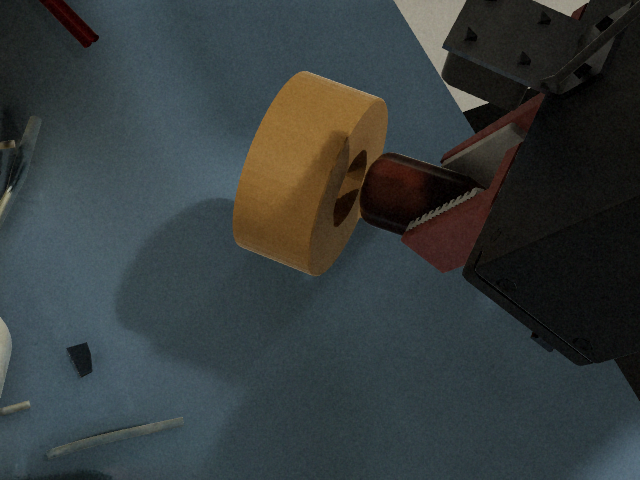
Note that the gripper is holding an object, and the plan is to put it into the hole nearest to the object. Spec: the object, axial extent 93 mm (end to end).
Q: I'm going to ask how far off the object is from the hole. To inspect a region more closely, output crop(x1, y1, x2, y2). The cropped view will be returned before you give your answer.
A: crop(290, 100, 450, 260)
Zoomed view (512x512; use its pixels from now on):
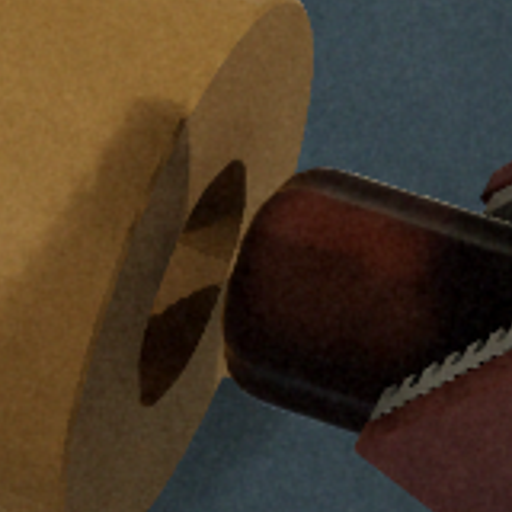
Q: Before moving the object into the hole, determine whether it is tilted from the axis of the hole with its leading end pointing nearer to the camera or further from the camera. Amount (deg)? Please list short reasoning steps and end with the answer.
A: If it were straight, the object would be seen about 78° from end-on
It's seen about 74° from end-on
Its tail end leans 78 - 74 = 4° nearer to the camera, so its leading end points further from the camera
Answer: Further, 4 deg
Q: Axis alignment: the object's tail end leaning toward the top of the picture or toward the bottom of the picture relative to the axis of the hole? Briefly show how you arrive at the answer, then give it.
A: Leading end at [252, 270]
20 mm back along its center line: [425, 327]
If it were straight, that would be at [424, 336]
The difference has a component of 8.2 px toward the top of the picture
At about 9.46 px/mm, that's 8.2 / 9.46 = 0.9 mm
Its tail end leans asin(0.9 / 20) = 3° that way, so its leading end points toward the bottom of the picture
Answer: Up
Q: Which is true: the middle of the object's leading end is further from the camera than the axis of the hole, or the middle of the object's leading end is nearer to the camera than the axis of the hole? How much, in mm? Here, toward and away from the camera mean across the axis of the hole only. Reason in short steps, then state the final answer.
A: Leading end at [252, 270], hole at [193, 283]
Gap along the axis ≈ 6.6 mm
Pushed straight in, it lands at [196, 249]
Its miss has a component of 8.7 px nearer to the camera
Scale that way ≈ 2.11 px/mm
Offset = 8.7 / 2.11 = 4.1 mm
Answer: Nearer, 4.1 mm
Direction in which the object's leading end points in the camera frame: [-0.90, -0.31, 0.30]
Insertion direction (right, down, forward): [-0.90, -0.36, 0.23]
